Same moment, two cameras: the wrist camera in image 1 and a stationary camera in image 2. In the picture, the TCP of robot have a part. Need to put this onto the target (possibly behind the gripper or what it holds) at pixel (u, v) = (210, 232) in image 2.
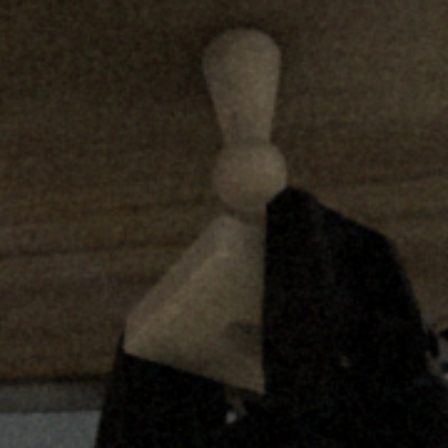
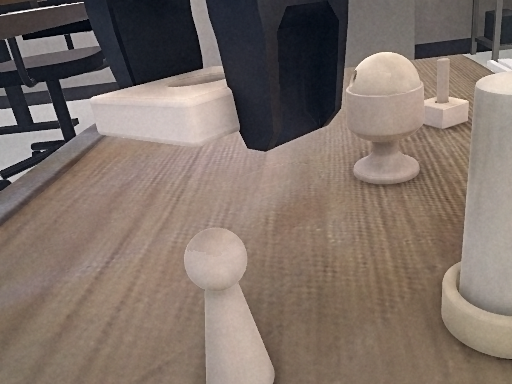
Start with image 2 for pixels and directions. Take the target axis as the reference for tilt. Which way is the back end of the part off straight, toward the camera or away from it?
Away from the camera, by 4°.
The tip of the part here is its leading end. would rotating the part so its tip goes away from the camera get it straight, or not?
yes
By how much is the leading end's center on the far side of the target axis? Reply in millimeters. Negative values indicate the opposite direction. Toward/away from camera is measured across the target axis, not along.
-2
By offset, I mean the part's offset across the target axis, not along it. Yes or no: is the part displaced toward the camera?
Yes
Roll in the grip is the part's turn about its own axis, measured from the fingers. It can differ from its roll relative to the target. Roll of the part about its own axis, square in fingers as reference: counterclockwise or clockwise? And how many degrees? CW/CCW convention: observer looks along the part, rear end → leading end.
6 deg counterclockwise
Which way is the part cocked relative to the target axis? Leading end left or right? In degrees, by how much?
0 deg
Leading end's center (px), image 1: (260, 300)
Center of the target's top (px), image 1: (251, 199)
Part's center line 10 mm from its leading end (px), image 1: (260, 339)
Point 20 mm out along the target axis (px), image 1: (255, 260)
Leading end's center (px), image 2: (209, 117)
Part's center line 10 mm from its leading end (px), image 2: (202, 80)
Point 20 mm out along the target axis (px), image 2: (198, 173)
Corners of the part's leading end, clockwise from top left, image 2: (95, 136), (217, 97), (323, 99), (196, 149)
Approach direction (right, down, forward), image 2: [0.14, 0.90, 0.42]
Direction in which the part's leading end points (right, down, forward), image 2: [0.15, 0.92, 0.36]
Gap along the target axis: 36 mm
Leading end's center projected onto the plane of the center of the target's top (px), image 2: (230, 232)
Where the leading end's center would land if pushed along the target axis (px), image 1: (252, 181)
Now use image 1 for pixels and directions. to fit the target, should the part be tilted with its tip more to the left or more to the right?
left
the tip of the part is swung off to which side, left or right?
right
